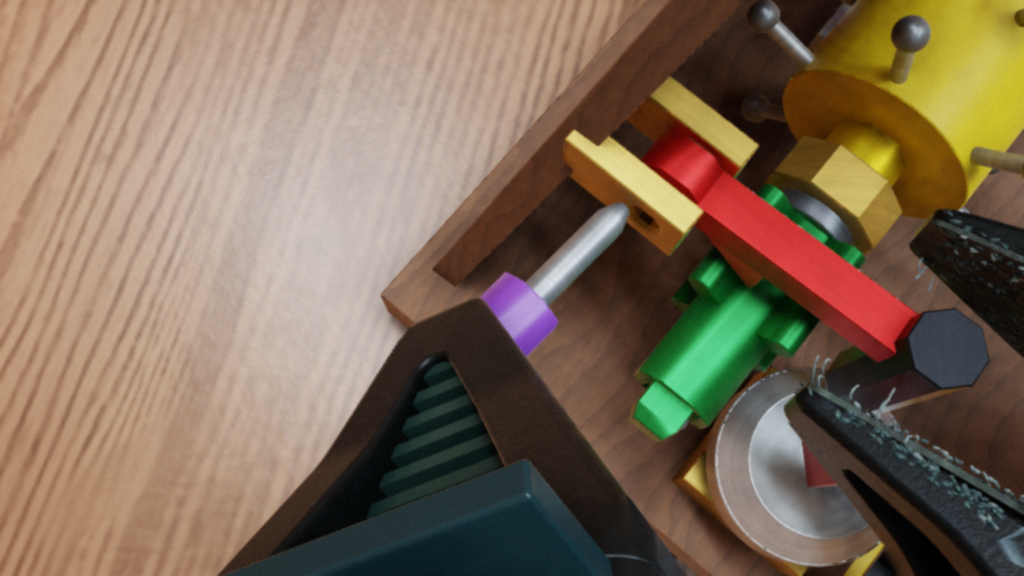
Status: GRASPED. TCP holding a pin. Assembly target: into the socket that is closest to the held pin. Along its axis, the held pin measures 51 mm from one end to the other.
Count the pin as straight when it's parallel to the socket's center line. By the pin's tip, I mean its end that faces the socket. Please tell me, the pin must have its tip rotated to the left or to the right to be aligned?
To the left.
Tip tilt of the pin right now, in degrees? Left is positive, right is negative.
-4°
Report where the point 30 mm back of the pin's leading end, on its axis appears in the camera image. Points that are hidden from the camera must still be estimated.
[512, 319]
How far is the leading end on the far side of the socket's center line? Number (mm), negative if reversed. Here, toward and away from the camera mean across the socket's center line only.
-3
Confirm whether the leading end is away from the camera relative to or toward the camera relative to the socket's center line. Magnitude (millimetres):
toward, 3 mm
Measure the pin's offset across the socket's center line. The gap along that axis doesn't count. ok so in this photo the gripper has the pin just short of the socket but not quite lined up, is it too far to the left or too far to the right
too far to the left
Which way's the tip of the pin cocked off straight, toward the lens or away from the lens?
Away
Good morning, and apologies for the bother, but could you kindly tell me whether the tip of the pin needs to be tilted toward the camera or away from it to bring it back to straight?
Toward
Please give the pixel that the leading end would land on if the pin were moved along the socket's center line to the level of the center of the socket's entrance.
[629, 201]
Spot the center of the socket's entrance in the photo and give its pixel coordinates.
[643, 219]
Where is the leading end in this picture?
[624, 206]
